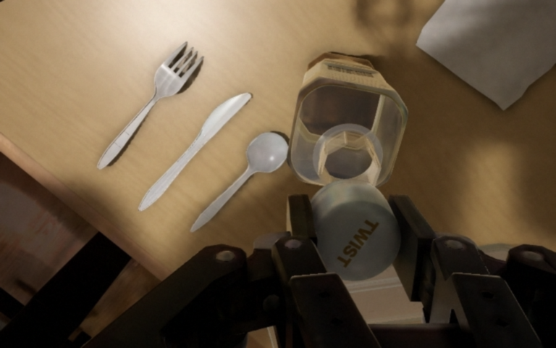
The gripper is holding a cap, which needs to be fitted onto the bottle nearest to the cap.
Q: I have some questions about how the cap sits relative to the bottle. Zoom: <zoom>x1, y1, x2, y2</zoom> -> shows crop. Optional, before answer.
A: <zoom>260, 110, 460, 310</zoom>
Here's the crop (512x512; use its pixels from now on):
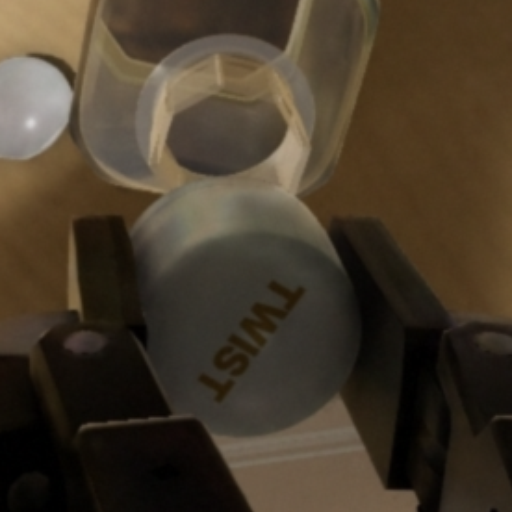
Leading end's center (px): (222, 278)
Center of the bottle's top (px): (229, 158)
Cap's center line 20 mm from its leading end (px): (244, 334)
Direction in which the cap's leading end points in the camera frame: [0.00, -0.27, 0.96]
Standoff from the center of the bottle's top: 27.8 mm
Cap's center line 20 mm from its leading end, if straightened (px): (228, 345)
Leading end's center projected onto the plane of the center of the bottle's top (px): (215, 207)

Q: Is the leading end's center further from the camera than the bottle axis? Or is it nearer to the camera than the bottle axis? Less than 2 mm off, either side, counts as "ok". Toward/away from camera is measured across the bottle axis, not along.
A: Further

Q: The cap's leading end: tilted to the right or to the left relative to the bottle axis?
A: Left

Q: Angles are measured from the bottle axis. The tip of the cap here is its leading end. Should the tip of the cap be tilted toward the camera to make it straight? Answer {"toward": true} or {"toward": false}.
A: {"toward": true}
